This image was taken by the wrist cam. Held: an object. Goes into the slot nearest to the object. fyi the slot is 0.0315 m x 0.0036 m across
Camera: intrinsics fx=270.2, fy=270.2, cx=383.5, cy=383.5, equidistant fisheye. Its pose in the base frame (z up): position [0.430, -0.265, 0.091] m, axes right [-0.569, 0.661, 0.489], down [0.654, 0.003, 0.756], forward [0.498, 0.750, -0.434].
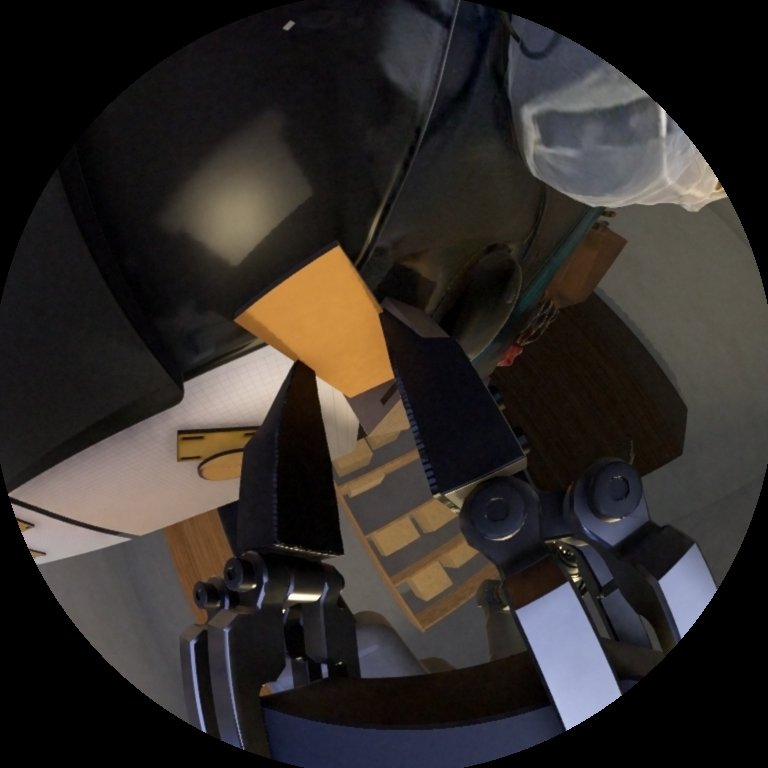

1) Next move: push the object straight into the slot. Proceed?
Not yet. Swing the object's rear end 22.1° down in the image and 16.6° away from the camera, pivoting on its leading end. Roll it 13.0° counterclockwise, as seen from its rear end. Move the object 5.9 mm away from the camera. Then slide it straight in.
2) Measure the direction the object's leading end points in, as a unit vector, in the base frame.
[0.45, 0.89, 0.10]
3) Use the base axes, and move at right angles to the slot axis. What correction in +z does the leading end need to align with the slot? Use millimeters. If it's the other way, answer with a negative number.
-3.8
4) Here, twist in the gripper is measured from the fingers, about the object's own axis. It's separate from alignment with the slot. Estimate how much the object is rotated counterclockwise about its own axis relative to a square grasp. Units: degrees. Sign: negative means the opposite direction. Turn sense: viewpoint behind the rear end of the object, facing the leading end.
-1.3
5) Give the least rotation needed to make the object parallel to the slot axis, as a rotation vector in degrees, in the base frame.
[-6, 0, 27]
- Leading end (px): [382, 380]
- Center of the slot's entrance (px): [399, 381]
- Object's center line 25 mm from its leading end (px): [353, 351]
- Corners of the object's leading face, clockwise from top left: [350, 393], [415, 361], [418, 367], [351, 399]
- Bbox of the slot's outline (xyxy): [379, 353, 422, 405]
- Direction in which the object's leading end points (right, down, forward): [0.38, 0.37, 0.85]
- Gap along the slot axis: 18.5 mm
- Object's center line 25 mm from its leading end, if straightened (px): [333, 379]
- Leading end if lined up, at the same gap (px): [372, 380]
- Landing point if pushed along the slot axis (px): [409, 381]
